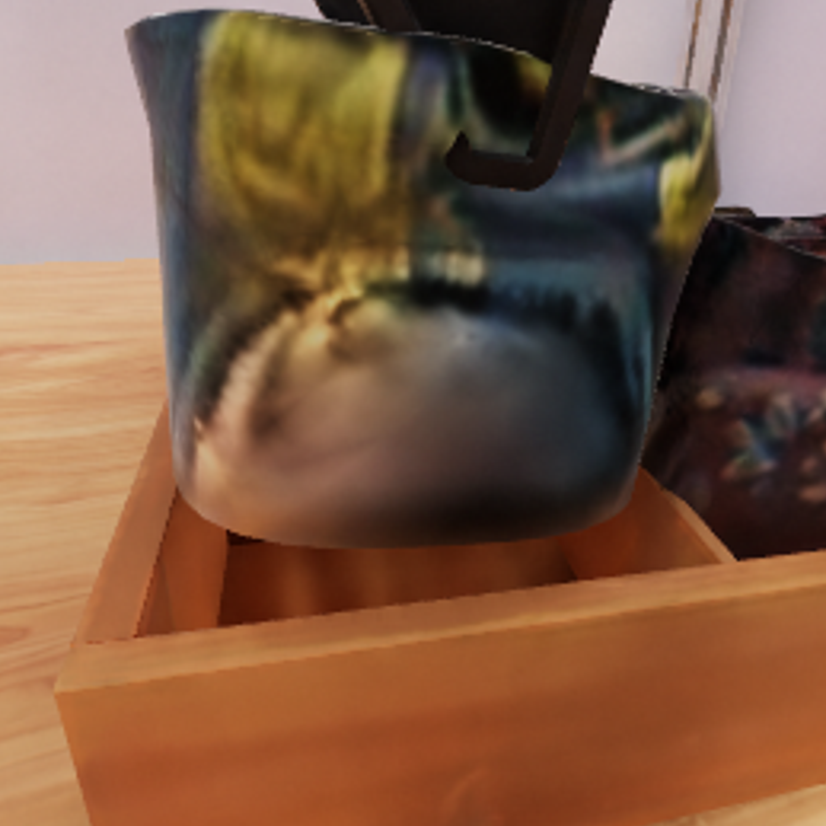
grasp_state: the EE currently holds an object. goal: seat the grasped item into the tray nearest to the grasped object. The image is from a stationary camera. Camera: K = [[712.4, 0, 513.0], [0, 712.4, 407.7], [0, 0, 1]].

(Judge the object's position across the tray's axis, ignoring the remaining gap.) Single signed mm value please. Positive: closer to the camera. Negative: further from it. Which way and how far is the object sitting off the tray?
-5.6

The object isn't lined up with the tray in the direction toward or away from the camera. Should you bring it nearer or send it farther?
Nearer

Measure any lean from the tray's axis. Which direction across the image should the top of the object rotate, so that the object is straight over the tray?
Left

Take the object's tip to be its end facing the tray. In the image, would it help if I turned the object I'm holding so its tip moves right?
Yes

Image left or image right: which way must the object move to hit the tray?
Image right

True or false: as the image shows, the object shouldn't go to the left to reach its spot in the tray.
True

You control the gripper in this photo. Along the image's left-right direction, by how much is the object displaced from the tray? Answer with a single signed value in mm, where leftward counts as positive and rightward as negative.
+2.0 mm
